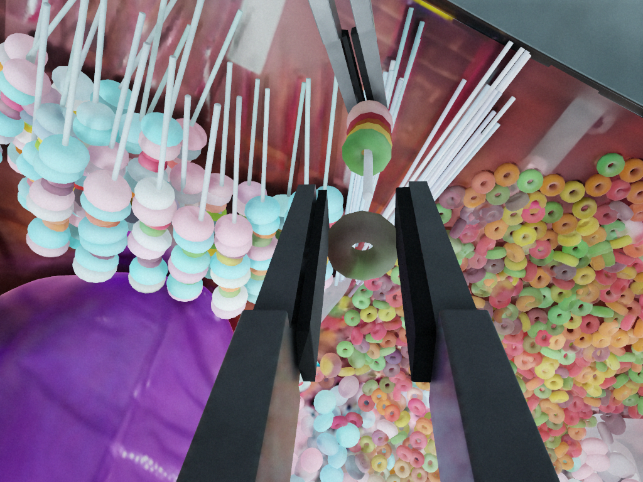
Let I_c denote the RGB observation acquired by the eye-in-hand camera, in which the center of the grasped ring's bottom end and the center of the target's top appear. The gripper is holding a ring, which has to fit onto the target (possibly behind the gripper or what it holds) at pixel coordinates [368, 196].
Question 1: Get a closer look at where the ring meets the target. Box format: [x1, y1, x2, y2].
[290, 130, 450, 290]
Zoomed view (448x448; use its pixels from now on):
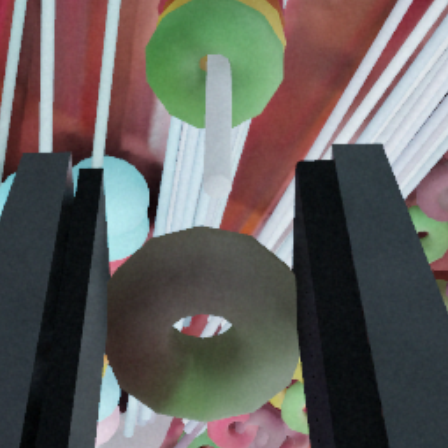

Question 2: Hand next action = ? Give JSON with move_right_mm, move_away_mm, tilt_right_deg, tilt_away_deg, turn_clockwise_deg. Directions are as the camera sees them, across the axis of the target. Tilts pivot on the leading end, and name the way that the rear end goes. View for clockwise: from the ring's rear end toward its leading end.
{"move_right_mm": 1.6, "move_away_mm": 5.1, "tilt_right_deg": -1, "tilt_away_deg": 0, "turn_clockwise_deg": 0}
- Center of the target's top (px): [218, 187]
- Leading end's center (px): [202, 300]
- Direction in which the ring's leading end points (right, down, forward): [0.07, -0.58, 0.81]
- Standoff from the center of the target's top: 29.1 mm
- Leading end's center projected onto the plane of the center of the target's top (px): [203, 146]
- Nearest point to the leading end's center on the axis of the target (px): [220, 346]
